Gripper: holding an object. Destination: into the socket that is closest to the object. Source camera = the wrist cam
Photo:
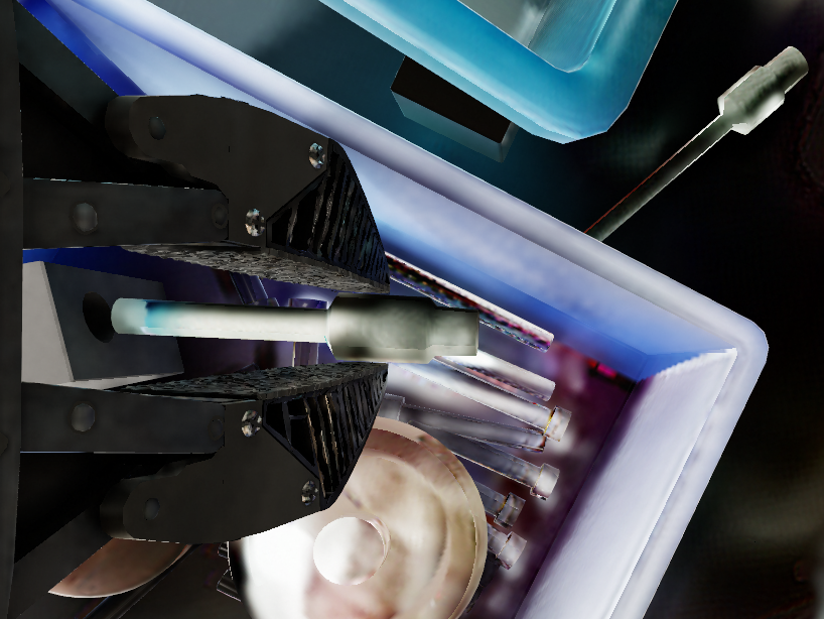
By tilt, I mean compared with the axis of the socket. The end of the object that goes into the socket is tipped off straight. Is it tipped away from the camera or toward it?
away
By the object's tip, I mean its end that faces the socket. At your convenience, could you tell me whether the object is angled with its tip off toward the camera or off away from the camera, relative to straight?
Away
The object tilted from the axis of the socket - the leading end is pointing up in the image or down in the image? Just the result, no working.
up
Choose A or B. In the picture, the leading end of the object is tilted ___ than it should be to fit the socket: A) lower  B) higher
B
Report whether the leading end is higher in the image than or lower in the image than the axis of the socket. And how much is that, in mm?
lower, 0.7 mm
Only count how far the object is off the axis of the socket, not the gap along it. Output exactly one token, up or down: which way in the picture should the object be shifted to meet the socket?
up
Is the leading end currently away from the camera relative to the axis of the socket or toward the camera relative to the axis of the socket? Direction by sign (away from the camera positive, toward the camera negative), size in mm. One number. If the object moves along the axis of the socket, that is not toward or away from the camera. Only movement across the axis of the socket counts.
-2.3
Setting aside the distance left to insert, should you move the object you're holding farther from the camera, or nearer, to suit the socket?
Farther
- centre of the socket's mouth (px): (99, 317)
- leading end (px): (120, 315)
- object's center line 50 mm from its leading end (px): (330, 325)
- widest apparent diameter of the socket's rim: 53 px
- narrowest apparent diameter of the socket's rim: 27 px
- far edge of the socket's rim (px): (112, 314)
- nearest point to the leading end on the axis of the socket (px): (124, 312)
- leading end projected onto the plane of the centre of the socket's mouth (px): (95, 320)
